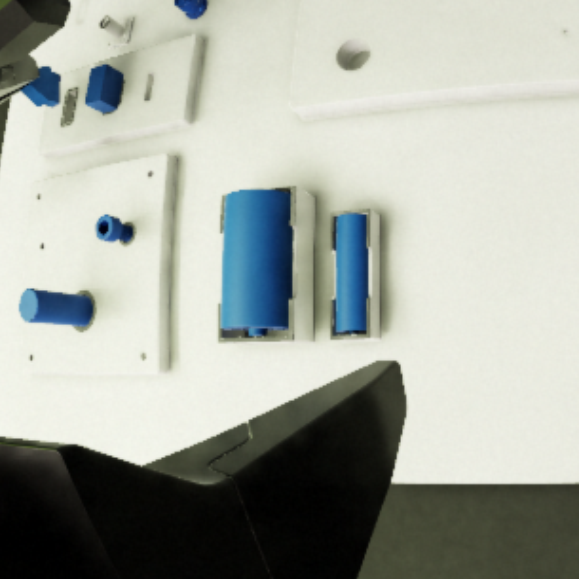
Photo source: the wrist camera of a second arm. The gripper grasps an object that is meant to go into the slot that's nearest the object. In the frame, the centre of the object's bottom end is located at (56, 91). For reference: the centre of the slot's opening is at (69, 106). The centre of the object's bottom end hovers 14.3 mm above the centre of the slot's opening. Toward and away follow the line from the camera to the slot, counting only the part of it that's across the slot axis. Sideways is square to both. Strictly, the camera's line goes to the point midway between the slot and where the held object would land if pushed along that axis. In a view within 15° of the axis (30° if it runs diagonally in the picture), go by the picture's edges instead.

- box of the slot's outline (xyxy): [62, 89, 76, 124]
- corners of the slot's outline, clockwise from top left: (67, 92), (76, 89), (71, 121), (62, 124)
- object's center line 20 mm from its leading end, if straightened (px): (32, 79)
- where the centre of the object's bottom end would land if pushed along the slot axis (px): (72, 99)
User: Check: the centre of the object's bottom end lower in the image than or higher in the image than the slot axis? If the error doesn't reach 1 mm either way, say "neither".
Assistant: higher
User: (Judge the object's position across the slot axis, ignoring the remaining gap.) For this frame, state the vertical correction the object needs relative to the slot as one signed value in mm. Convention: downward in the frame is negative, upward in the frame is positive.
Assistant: -5 mm
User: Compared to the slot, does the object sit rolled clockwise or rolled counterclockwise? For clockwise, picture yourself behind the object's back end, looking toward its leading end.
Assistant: counterclockwise
